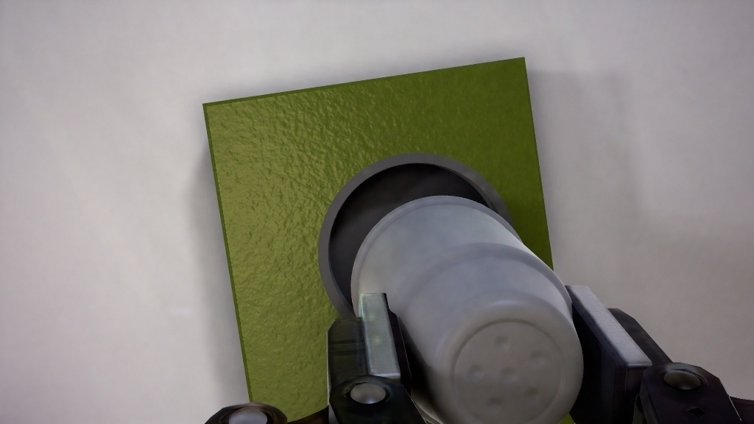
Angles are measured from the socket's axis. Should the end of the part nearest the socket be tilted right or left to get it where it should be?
right
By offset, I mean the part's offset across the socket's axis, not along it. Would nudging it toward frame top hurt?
No
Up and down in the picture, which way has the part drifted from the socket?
Down
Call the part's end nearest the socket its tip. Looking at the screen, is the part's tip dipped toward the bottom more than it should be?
No
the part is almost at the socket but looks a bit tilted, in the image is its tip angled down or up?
its tip is angled up.
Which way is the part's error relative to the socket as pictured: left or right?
Right
